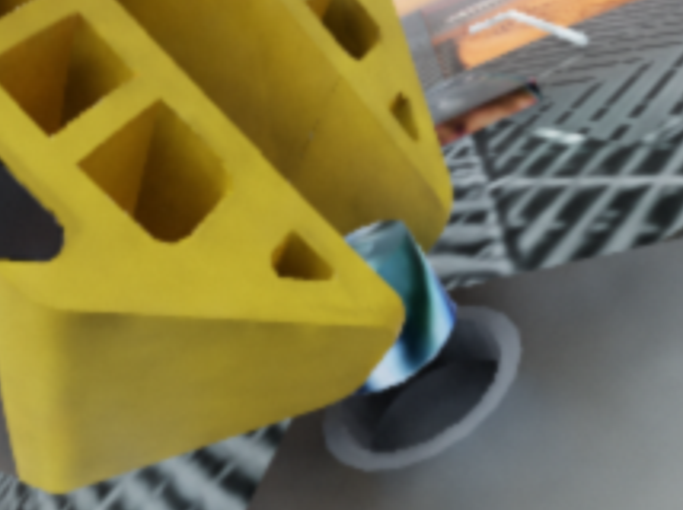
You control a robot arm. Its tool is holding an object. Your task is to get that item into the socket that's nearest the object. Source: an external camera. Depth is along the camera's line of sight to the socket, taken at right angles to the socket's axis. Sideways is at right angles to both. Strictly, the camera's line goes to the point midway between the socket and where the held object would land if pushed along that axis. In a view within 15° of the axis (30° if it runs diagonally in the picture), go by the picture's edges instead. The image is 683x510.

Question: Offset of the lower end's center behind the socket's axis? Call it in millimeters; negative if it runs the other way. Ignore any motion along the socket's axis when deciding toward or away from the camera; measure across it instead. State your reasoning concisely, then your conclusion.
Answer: Lower end at (396, 347), socket at (417, 380)
Gap along the axis ≈ 4.7 mm
Pushed straight in, it lands at (413, 373)
Its miss has a component of 7.7 px away from the viewer
Scale that way ≈ 4.36 px/mm
Offset = 7.7 / 4.36 = 1.8 mm
Answer: 1.8
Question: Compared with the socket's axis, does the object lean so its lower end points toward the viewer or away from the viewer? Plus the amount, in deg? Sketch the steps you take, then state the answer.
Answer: If it were straight, the object would be seen about 59° from end-on
It's seen about 63° from end-on
Its tail end leans 63 - 59 = 4° away from the viewer, so its lower end points toward the viewer
Answer: 4 degrees toward
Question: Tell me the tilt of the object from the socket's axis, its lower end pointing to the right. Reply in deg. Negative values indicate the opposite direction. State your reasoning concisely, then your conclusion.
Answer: Lower end at (396, 347)
10 mm back along its center line: (353, 285)
If it were straight, that would be at (355, 286)
The difference has a component of 1.1 px to the left
At about 8.49 px/mm, that's 1.1 / 8.49 = 0.1 mm
Its tail end leans asin(0.1 / 10) = 1° that way, so its lower end points to the right
Answer: 1
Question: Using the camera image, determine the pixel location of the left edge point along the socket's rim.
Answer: (341, 431)
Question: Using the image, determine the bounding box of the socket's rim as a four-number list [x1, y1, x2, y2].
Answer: [339, 319, 501, 452]
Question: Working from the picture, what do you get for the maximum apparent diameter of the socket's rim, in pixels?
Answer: 180
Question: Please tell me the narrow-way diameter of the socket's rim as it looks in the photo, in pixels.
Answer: 103
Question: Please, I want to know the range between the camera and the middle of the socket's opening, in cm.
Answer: 8.3 cm
